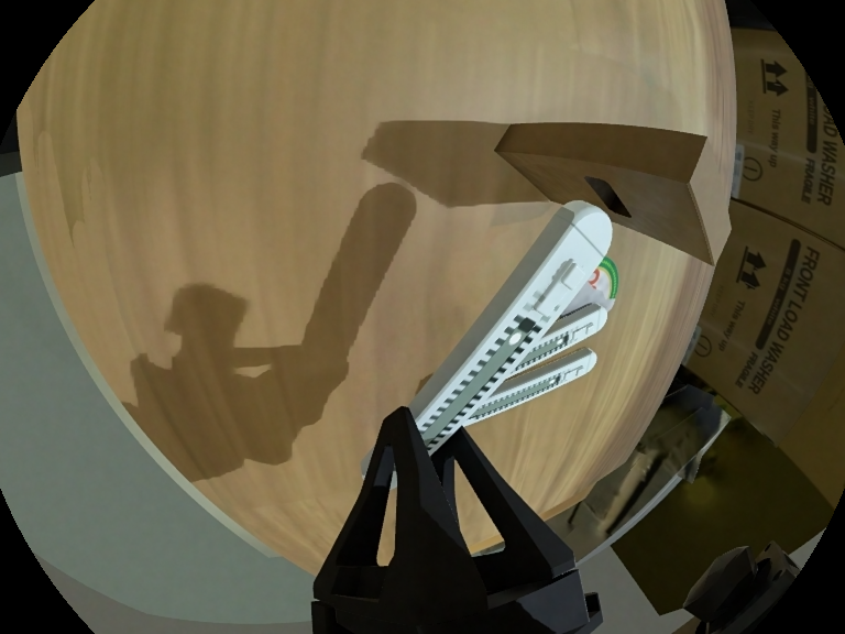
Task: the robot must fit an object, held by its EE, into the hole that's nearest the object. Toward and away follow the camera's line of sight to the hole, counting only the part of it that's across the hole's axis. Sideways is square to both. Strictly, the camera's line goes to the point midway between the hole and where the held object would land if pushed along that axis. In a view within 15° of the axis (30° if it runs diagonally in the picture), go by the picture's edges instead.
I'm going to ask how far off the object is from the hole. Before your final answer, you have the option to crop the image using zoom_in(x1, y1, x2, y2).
zoom_in(300, 30, 770, 500)
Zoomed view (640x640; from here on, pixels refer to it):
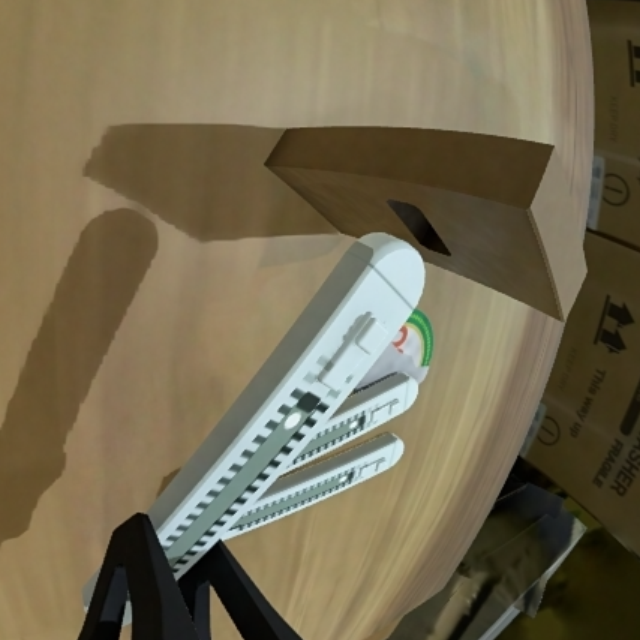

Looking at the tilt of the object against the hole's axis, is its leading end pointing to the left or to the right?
right

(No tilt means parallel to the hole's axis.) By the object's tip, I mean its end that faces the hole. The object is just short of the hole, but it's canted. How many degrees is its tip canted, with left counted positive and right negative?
-4°
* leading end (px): (406, 245)
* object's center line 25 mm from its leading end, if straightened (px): (354, 331)
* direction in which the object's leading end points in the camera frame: [0.54, -0.76, -0.36]
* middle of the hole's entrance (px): (420, 228)
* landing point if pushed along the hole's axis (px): (430, 201)

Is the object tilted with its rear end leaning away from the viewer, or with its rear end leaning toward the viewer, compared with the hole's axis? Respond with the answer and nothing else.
away

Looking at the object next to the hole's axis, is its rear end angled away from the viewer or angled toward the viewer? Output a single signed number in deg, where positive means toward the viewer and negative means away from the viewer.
-4

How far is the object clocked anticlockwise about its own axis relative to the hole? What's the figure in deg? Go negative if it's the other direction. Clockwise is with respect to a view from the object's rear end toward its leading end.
1
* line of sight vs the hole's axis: 69°
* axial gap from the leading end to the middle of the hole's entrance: 14 mm

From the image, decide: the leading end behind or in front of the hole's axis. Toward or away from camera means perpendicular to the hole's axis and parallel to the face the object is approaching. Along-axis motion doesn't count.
in front

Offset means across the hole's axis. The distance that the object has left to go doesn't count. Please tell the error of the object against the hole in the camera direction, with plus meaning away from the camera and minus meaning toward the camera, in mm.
-21 mm
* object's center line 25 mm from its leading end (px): (347, 326)
